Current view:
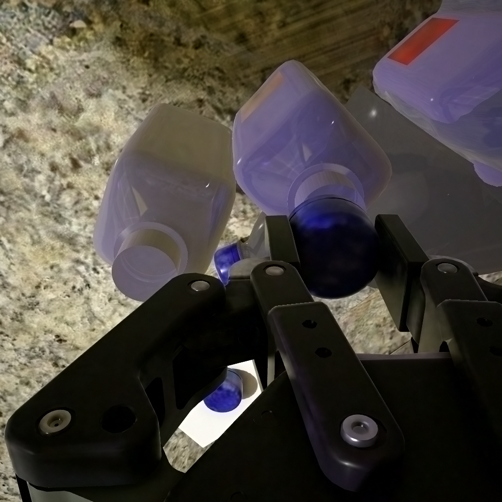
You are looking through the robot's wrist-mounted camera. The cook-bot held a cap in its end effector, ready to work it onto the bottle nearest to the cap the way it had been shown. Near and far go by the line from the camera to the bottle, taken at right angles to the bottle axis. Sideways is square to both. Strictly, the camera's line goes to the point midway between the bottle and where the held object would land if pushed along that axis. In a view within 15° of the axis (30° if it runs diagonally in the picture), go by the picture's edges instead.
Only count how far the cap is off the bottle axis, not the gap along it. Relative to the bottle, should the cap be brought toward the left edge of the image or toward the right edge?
It should be brought toward the right edge.

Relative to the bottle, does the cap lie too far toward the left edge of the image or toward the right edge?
It lies too far toward the left edge.

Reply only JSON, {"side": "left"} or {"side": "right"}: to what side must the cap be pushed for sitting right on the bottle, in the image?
{"side": "right"}

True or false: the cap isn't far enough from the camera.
True

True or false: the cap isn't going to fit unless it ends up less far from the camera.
False
